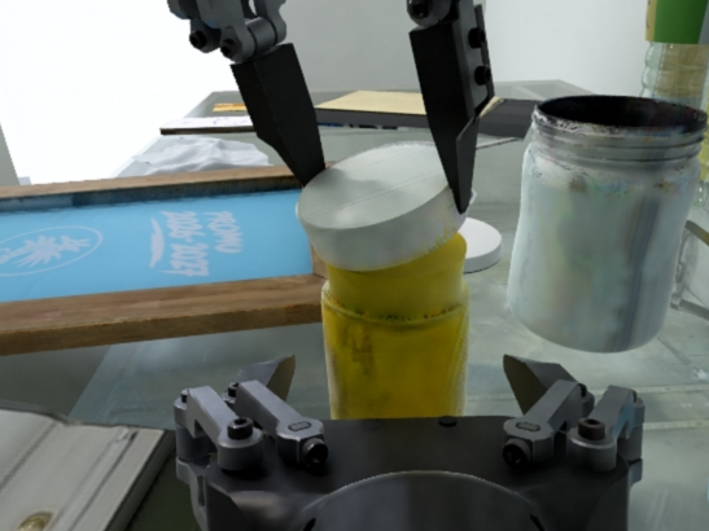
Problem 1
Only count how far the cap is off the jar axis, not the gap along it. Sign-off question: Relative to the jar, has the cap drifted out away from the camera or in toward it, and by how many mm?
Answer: In toward the camera, 4.0 mm

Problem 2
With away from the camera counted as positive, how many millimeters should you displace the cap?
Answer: 4.0 mm

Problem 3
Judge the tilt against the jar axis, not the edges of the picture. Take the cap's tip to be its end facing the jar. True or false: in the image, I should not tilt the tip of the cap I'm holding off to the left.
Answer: False

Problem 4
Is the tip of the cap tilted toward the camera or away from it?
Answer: away

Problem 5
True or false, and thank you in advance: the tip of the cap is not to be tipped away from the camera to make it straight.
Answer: True

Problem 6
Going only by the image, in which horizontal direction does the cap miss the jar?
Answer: Leftward
